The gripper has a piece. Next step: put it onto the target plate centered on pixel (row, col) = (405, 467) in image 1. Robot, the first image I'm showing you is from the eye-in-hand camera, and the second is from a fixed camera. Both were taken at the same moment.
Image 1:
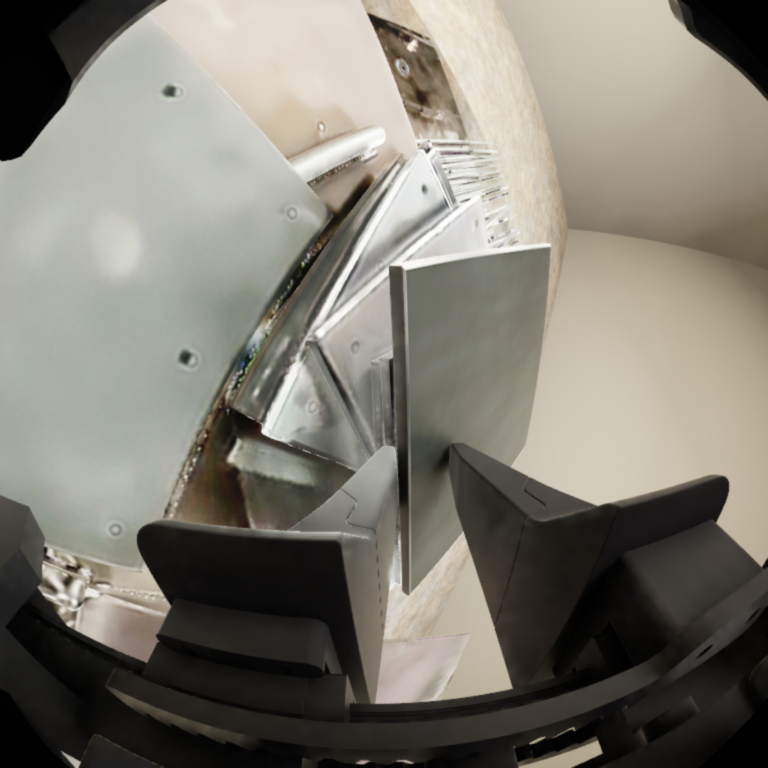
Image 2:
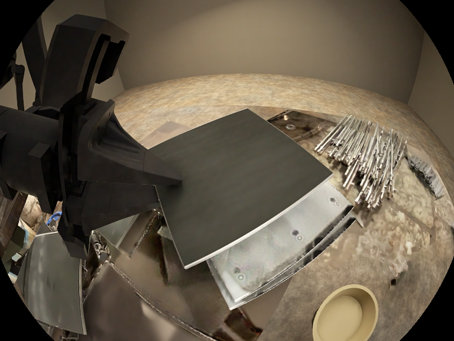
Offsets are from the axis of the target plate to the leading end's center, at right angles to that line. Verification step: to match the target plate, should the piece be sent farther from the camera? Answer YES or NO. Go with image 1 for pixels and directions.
YES

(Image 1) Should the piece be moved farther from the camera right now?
Yes

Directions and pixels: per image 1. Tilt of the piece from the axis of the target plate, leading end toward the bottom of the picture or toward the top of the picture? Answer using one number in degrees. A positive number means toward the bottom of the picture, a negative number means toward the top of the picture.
-3

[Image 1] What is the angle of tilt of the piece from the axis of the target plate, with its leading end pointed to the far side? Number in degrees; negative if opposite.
+3

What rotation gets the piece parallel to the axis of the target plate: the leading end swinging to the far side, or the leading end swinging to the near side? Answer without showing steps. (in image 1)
Near side

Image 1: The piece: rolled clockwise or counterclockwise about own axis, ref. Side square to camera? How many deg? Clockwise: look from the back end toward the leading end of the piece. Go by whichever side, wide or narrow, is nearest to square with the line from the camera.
31 degrees counterclockwise
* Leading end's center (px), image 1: x=490, y=401
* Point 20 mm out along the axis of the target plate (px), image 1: x=506, y=415
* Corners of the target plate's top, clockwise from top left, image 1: x=387, y=359, x=510, y=287, x=500, y=423, x=400, y=555
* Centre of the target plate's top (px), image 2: x=252, y=178
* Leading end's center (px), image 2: x=227, y=162
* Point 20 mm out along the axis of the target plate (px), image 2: x=253, y=162
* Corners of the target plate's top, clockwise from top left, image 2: x=170, y=173, x=271, y=133, x=333, y=183, x=212, y=262
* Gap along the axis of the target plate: 16.8 mm
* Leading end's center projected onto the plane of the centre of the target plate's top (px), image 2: x=228, y=175
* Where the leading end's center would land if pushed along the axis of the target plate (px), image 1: x=454, y=392
